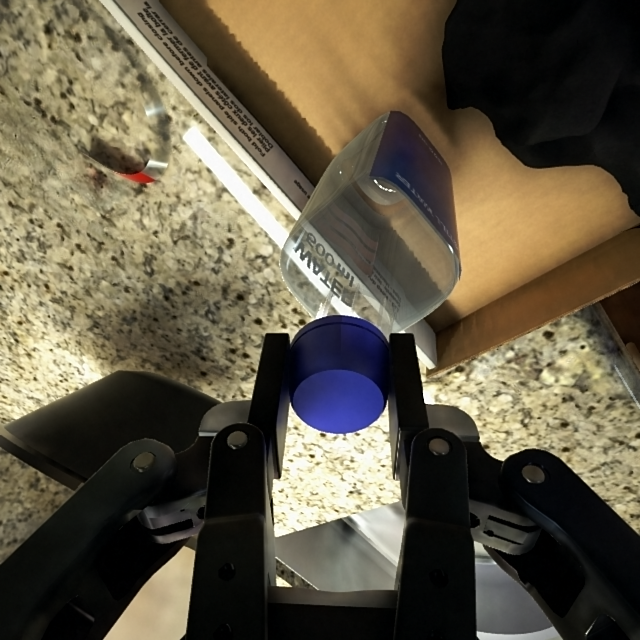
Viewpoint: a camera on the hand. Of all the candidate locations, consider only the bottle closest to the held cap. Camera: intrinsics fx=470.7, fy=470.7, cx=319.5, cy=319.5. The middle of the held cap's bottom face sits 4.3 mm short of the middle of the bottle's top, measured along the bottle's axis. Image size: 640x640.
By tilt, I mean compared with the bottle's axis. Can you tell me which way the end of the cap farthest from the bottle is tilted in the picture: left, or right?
Right

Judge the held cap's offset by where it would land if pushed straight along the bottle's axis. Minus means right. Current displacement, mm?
2.1 mm

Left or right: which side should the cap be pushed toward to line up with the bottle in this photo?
right

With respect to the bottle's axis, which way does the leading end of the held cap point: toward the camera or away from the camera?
away

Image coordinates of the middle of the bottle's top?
[348, 345]

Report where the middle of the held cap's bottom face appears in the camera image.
[339, 354]

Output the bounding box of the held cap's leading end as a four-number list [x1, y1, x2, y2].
[289, 313, 390, 390]

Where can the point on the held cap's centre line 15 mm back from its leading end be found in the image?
[338, 387]

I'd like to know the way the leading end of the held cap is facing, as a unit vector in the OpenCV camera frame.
[0.06, -0.58, 0.81]

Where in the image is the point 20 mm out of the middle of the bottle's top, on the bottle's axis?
[338, 389]

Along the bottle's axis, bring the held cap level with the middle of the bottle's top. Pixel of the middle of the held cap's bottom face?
[341, 345]
